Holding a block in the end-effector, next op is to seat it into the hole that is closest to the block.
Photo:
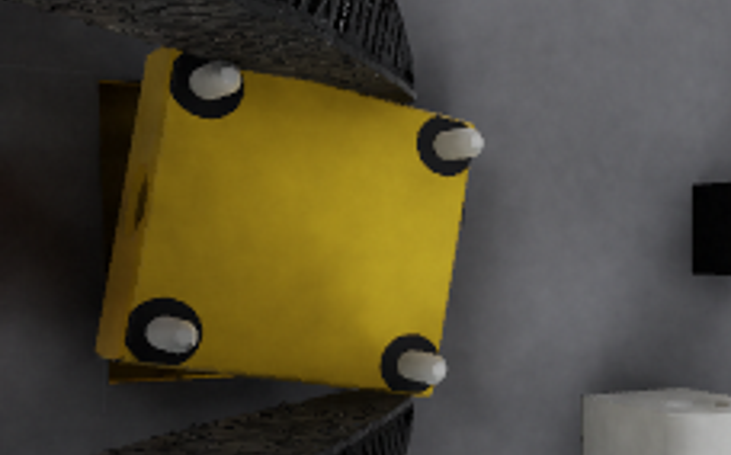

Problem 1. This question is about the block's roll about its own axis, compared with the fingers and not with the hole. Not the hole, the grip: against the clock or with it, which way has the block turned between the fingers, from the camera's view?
with
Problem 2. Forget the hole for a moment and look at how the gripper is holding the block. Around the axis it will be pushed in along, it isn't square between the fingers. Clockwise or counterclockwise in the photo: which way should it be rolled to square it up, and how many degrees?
counterclockwise, 9 degrees
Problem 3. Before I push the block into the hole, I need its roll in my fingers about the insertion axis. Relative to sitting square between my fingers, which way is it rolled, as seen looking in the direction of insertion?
Clockwise
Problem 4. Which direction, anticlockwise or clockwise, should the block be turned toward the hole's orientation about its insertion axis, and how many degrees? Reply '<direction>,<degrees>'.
anticlockwise,11
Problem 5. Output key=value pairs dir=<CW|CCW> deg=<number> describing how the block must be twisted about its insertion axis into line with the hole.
dir=CCW deg=11
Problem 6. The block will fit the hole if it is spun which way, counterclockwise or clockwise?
counterclockwise
